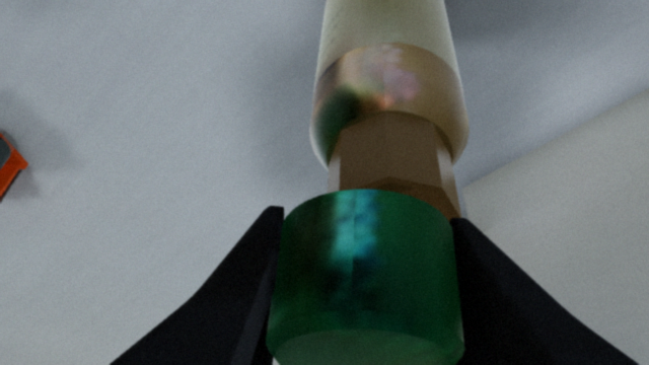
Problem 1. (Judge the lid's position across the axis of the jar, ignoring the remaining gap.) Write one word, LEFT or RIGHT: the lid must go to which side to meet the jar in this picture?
RIGHT
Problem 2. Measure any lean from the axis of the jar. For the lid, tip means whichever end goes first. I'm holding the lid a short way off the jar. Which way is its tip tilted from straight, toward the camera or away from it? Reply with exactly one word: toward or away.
toward
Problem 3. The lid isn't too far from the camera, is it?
No, it isn't.
